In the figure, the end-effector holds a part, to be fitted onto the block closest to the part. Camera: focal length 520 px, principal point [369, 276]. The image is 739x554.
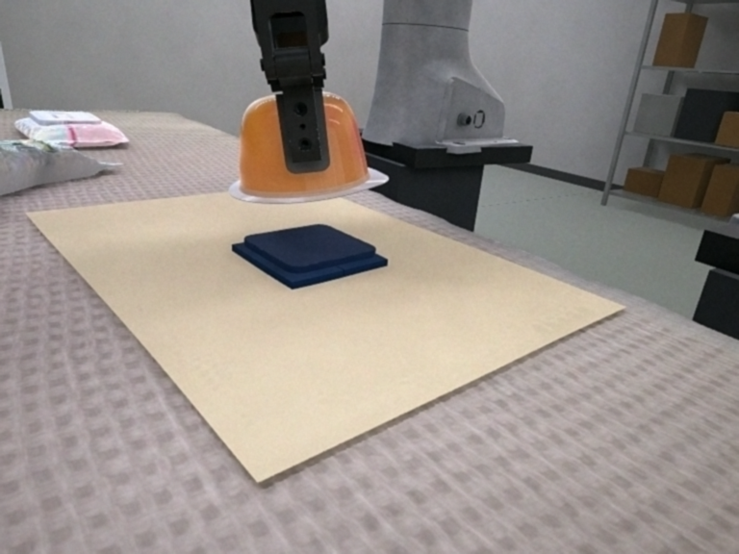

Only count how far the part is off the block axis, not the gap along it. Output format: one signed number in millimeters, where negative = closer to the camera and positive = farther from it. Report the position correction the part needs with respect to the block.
-10.6

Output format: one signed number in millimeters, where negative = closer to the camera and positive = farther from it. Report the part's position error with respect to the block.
10.6

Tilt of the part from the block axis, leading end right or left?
right

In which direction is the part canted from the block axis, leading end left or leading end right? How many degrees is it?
right, 8°

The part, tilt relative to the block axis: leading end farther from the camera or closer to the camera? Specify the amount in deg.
farther, 1°

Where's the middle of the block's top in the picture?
[310, 242]

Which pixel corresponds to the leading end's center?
[309, 182]

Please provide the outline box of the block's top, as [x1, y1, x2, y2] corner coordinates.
[238, 222, 382, 268]

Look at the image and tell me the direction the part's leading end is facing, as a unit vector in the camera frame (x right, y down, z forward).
[0.07, 0.91, 0.41]

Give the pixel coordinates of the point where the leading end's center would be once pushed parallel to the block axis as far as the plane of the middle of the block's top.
[308, 236]

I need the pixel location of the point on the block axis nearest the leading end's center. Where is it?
[312, 186]
